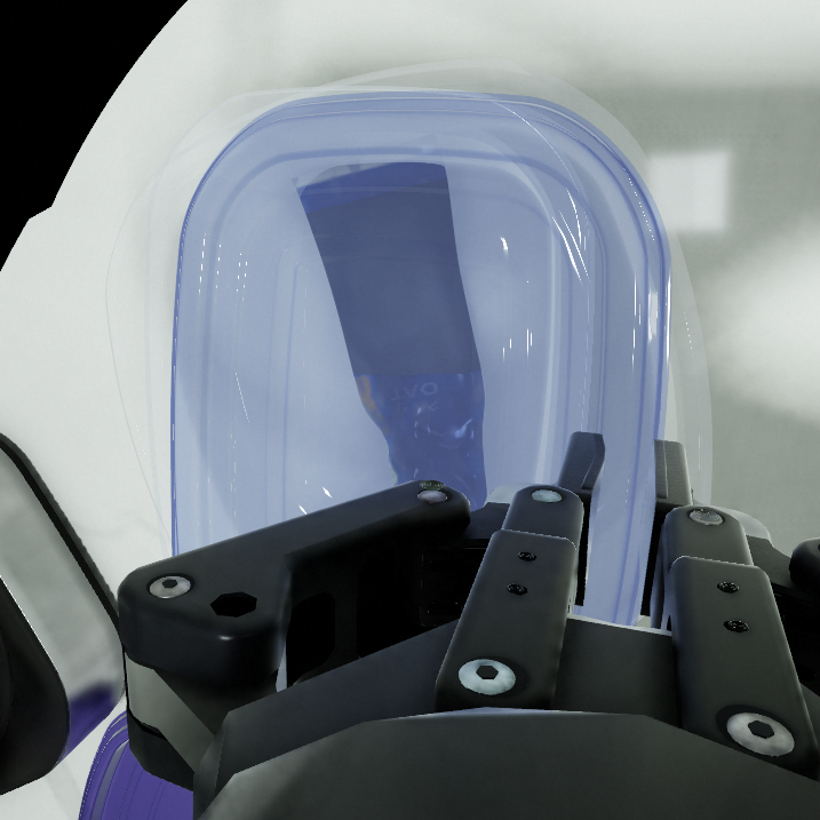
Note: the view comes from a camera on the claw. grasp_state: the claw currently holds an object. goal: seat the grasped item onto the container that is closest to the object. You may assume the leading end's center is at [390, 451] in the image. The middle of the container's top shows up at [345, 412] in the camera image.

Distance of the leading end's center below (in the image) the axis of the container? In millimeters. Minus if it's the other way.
+6.2
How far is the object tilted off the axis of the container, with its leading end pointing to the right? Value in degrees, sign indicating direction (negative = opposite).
+3
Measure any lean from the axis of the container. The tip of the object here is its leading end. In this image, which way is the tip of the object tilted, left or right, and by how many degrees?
Right, 3 degrees
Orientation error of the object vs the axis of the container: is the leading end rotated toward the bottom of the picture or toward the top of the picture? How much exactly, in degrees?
down, 4°
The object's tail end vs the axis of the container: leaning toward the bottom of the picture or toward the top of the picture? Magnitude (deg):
up, 4°
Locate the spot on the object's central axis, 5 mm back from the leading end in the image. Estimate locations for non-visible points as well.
[383, 455]
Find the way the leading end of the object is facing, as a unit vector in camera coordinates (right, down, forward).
[0.34, -0.17, 0.92]
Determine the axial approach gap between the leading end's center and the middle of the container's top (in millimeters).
8.9 mm
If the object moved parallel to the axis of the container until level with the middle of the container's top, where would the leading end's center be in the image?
[400, 441]
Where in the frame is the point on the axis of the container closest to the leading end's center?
[332, 421]
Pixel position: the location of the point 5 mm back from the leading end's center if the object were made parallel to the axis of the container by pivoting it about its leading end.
[384, 457]
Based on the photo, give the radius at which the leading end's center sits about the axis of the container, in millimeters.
15.8 mm
